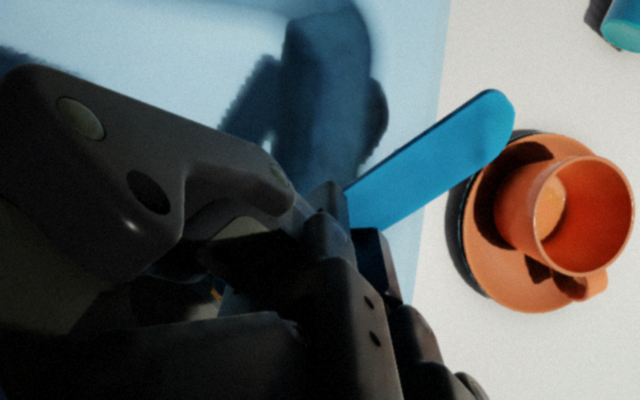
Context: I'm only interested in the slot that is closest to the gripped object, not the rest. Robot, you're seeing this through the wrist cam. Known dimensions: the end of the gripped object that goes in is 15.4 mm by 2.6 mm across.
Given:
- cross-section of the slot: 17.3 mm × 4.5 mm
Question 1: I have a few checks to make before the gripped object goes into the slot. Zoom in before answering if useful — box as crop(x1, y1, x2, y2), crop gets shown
crop(160, 260, 280, 380)
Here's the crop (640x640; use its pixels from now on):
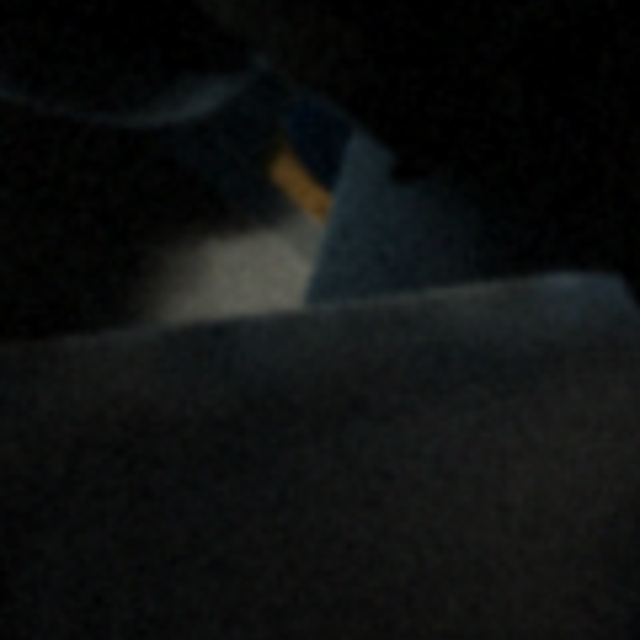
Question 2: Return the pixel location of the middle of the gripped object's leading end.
[344, 191]
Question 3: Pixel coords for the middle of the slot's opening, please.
[386, 242]
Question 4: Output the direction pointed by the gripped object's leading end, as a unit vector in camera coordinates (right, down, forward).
[-0.74, 0.51, 0.44]
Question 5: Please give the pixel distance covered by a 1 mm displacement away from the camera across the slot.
9.8
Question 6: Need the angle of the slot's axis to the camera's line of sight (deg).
54°
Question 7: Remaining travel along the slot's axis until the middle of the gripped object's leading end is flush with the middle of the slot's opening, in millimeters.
1.7 mm
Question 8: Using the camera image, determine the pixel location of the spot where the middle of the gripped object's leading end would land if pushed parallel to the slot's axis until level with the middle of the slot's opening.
[326, 206]
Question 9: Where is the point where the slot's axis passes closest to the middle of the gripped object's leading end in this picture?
[403, 227]
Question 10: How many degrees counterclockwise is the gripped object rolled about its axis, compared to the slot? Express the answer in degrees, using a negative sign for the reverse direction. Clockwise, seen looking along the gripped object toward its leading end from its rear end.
+7
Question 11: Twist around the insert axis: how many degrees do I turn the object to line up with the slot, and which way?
7°, clockwise
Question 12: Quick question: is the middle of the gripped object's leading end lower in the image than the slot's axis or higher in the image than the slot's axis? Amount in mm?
higher, 4.0 mm
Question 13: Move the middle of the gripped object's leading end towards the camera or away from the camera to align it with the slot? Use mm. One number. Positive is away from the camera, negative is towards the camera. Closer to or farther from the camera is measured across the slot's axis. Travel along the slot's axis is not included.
+2.3
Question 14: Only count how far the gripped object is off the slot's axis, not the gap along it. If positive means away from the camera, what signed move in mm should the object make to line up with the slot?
+2.3 mm
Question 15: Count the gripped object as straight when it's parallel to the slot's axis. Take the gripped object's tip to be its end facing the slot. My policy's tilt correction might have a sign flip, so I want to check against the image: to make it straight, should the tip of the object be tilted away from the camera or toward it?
The tip should be tilted toward the camera.
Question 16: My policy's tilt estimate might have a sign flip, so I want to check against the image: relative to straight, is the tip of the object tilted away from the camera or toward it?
The tip is tilted away from the camera.
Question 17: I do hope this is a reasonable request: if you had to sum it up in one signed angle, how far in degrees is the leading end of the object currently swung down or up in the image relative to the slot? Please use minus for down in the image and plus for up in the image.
+5°
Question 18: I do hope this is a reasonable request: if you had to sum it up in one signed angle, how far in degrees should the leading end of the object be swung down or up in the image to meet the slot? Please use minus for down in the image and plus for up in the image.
-5°
